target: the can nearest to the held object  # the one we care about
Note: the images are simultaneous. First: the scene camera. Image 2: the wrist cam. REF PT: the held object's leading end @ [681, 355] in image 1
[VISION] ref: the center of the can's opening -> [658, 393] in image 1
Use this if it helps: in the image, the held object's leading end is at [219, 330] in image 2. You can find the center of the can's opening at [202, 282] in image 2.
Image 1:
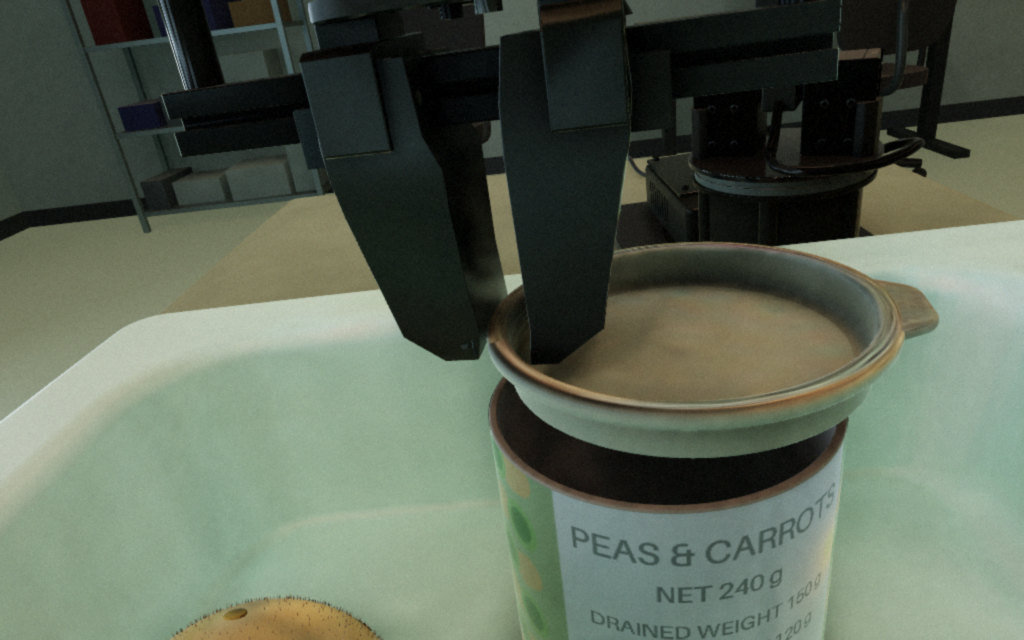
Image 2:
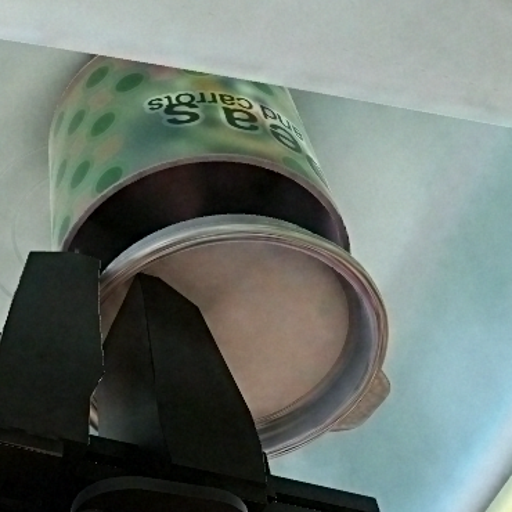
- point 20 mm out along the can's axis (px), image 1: [655, 293]
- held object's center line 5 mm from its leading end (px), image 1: [680, 329]
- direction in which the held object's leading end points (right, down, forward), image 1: [0.13, 0.90, 0.41]
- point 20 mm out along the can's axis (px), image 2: [216, 347]
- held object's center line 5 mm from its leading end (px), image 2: [223, 346]
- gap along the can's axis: 9.9 mm
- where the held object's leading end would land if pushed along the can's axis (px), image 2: [212, 299]
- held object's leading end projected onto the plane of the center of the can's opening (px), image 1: [682, 404]

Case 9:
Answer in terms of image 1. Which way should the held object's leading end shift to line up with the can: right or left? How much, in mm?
left, 4.2 mm

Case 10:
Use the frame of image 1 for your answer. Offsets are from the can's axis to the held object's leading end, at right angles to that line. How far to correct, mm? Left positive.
4.2 mm

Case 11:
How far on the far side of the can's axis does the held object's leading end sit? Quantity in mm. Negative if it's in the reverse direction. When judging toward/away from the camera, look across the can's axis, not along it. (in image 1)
-3.5

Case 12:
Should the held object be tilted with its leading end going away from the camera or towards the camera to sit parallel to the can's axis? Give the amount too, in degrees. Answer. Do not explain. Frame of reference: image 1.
away, 1°

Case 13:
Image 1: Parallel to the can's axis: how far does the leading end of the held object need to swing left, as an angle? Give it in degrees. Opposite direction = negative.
1
